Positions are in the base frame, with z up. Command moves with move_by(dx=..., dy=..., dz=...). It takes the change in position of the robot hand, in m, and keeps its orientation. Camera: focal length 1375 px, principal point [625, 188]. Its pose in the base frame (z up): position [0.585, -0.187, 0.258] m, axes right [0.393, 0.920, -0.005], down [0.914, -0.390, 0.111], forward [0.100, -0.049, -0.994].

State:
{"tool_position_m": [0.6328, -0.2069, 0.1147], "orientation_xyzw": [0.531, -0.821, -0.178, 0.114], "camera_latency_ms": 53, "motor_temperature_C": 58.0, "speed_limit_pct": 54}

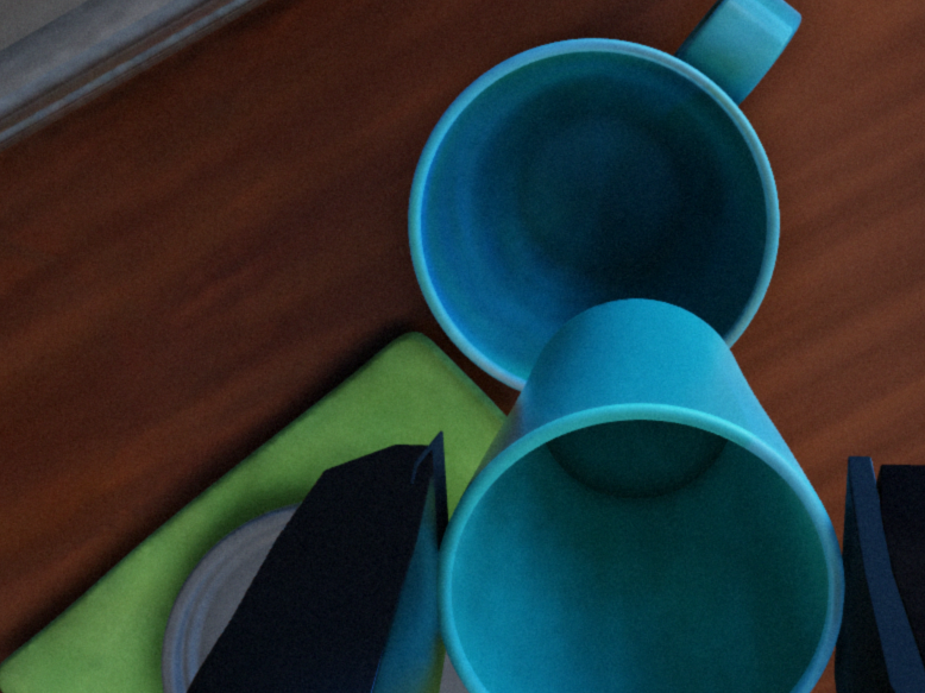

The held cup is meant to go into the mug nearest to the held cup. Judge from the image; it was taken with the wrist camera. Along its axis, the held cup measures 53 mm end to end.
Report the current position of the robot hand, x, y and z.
[0.6328, -0.2069, 0.1147]
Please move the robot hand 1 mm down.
move_by(dx=0.0000, dy=0.0000, dz=-0.0010)
